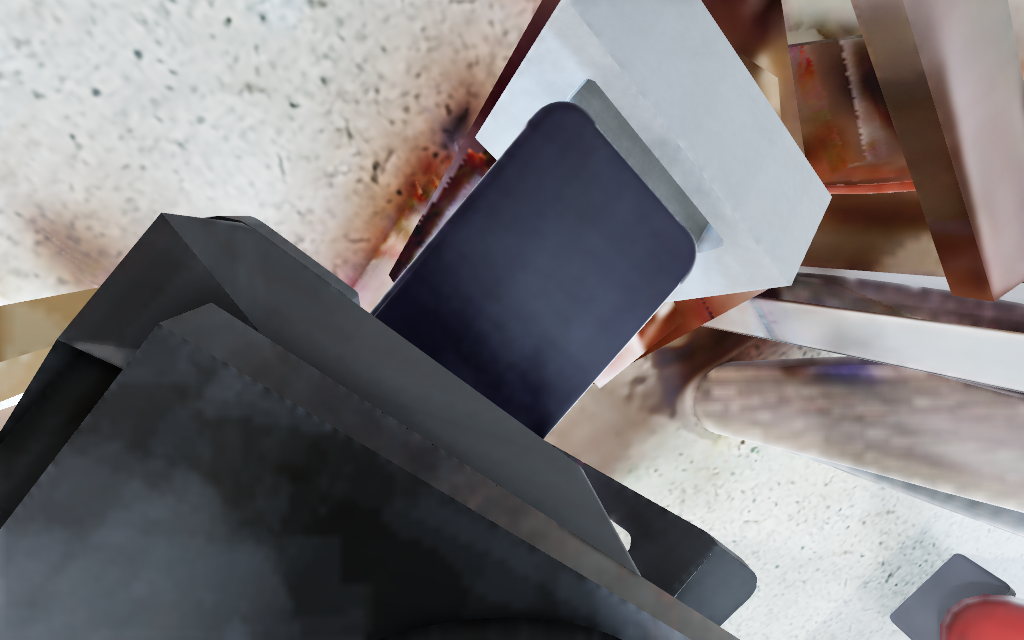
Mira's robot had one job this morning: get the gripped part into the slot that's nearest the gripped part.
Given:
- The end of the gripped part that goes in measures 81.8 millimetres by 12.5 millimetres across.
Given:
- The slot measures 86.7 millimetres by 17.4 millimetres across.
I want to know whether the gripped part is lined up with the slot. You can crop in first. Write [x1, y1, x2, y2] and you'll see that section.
[350, 0, 920, 570]
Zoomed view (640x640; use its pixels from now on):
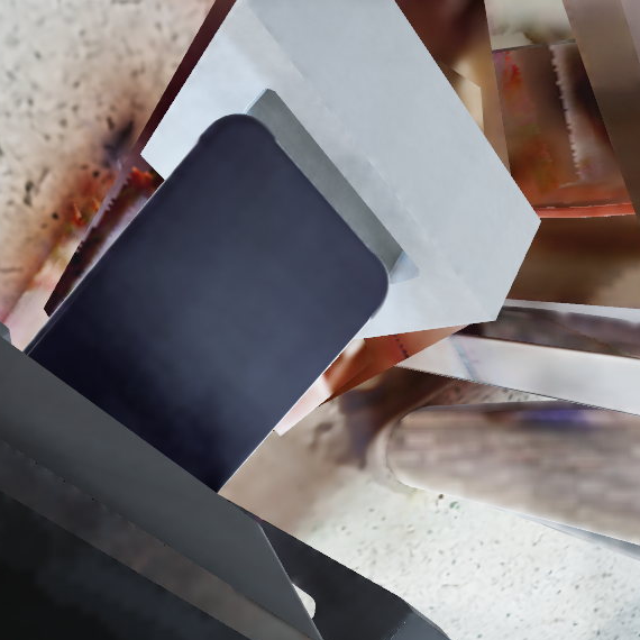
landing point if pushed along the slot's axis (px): (342, 169)
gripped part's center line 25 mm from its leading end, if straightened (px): (283, 252)
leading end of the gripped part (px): (321, 198)
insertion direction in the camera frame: [0.57, -0.77, 0.30]
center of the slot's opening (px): (334, 197)
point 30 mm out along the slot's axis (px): (293, 255)
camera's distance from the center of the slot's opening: 17.1 cm
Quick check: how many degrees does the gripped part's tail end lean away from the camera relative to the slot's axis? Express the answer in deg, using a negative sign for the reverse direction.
20
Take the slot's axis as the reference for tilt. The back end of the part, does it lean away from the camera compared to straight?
Yes
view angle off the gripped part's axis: 66 deg
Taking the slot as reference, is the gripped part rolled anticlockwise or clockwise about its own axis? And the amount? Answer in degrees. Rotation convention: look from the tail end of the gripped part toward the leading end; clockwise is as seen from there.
1 deg clockwise
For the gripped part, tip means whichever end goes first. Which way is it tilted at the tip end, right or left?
right
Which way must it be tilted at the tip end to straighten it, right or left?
left
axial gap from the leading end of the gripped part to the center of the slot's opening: 15 mm
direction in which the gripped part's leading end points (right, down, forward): [0.65, -0.76, -0.04]
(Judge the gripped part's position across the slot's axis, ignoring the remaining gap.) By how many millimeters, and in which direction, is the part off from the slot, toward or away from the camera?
12 mm toward the camera
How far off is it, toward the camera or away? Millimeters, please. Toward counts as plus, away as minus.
+12 mm
